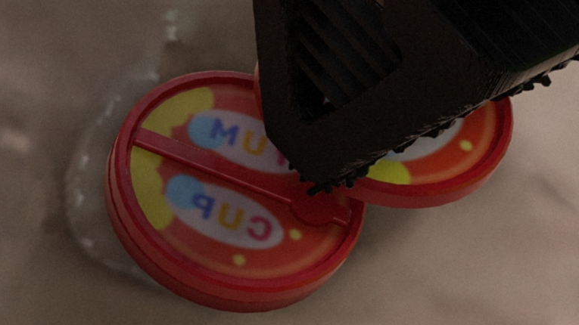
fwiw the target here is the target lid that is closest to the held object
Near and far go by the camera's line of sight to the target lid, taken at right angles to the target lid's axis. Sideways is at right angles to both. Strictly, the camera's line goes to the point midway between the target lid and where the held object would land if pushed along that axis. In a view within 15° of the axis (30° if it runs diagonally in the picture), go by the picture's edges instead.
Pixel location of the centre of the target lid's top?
(243, 175)

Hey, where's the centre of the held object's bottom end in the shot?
(381, 102)

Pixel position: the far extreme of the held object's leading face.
(424, 24)

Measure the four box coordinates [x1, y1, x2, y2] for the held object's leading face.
[254, 6, 505, 208]

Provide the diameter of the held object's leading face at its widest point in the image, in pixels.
263

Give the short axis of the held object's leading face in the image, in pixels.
187

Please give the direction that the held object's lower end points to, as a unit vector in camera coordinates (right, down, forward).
[-0.20, 0.58, 0.79]

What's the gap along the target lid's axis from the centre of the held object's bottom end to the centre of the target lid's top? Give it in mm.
13 mm

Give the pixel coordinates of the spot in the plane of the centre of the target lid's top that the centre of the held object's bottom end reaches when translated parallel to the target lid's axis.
(357, 141)

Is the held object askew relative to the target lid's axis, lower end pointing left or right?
Right

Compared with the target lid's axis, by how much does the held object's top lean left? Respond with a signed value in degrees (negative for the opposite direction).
5

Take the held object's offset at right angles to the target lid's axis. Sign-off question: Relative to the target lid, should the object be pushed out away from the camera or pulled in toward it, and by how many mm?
In toward the camera, 21 mm

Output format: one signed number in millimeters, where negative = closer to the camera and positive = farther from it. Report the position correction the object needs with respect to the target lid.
-21

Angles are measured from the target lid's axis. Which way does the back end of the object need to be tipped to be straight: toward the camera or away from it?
The back end needs to be tipped toward the camera.

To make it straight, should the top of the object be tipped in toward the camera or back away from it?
It should be tipped 3 degrees in toward the camera.
